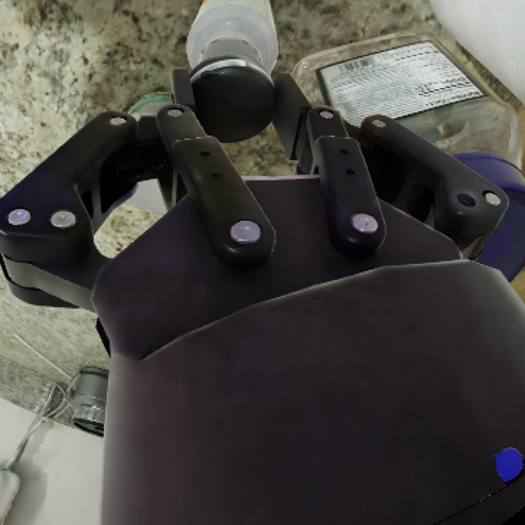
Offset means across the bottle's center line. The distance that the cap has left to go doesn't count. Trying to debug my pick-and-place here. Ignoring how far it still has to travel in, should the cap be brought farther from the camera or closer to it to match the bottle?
Closer
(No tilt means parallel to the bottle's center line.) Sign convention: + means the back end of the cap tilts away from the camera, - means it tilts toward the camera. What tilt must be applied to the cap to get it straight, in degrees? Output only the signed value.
-9
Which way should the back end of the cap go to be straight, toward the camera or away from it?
Toward the camera, by 9°.
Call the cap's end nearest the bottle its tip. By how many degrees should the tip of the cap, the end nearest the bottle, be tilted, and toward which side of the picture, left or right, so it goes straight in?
11° to the right
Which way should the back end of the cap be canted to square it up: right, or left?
It should be canted left.
